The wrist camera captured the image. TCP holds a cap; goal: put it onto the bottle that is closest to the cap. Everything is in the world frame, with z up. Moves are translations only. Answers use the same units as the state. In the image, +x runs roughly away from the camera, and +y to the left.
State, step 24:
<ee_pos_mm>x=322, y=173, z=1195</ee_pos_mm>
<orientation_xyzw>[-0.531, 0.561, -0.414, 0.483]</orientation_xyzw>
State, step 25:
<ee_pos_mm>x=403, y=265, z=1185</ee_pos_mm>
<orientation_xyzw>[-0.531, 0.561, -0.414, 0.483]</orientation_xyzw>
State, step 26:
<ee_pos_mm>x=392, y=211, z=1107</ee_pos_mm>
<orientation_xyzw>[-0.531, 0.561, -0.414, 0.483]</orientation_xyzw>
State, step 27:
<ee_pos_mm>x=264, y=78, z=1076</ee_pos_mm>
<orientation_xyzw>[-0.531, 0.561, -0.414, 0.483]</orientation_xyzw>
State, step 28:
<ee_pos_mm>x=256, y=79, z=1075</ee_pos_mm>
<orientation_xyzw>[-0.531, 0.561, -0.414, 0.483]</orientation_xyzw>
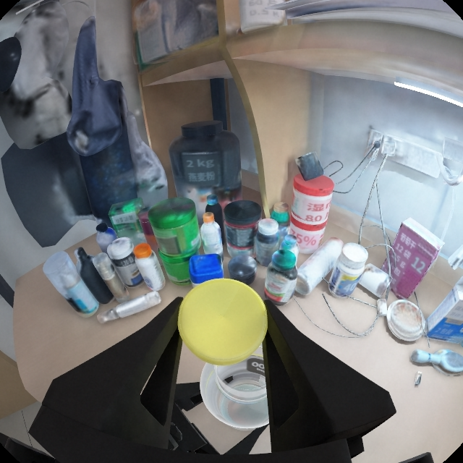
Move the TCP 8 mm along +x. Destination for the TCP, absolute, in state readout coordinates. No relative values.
x=264, y=79, z=1075
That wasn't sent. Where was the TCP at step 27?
x=264, y=78, z=1076
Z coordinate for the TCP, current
1075 mm
